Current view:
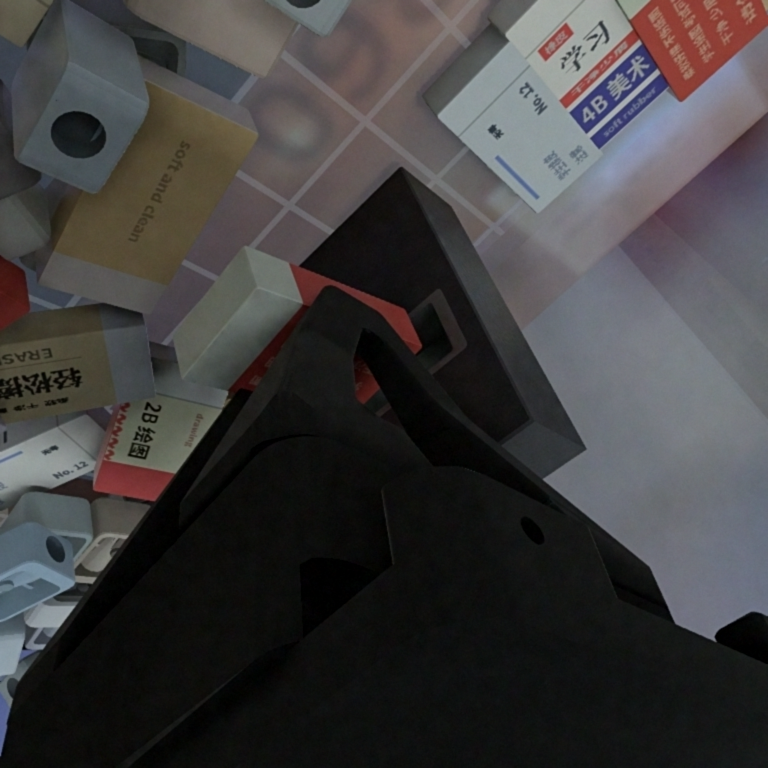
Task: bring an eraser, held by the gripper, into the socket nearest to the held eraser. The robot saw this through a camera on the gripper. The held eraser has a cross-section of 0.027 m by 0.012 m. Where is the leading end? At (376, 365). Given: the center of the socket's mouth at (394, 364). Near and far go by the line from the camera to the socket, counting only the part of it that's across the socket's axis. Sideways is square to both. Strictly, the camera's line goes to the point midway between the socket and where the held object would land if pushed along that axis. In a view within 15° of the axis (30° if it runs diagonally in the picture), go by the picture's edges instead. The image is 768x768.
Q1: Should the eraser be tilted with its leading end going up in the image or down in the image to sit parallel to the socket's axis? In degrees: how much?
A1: Down, 7 degrees
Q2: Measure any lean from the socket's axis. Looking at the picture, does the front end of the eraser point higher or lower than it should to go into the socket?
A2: higher
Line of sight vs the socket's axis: 46 degrees
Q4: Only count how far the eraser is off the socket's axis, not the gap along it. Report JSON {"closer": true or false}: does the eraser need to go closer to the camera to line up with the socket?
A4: {"closer": true}
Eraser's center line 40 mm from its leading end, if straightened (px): (240, 298)
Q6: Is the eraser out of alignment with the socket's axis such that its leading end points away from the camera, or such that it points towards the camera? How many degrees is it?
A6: Towards, 1 degree
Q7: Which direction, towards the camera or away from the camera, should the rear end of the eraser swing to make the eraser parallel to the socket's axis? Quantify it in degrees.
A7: Towards, 1 degree
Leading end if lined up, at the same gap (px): (384, 359)
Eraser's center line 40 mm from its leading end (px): (229, 319)
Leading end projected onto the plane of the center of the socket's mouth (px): (386, 370)
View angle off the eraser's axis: 48 degrees
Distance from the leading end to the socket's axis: 2.4 mm
